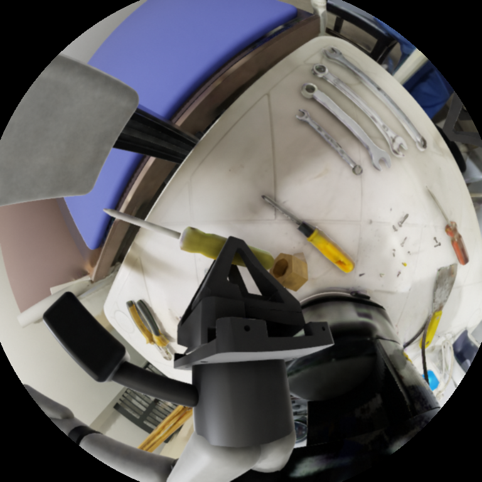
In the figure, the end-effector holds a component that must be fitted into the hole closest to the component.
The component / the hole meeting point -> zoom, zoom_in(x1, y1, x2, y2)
zoom_in(170, 200, 290, 320)
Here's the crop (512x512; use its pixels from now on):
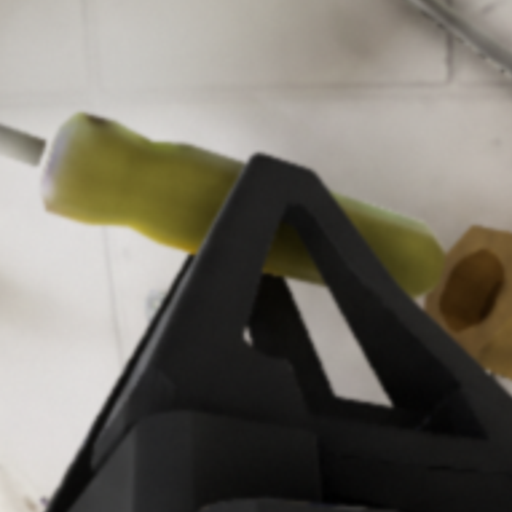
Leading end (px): (430, 268)
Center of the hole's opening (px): (471, 289)
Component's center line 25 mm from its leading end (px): (338, 241)
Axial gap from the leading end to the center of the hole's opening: 14 mm
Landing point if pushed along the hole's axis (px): (471, 289)
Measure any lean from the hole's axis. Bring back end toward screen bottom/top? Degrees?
Toward screen top, 9°
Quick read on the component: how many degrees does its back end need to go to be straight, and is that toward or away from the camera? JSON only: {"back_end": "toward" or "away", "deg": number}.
{"back_end": "toward", "deg": 4}
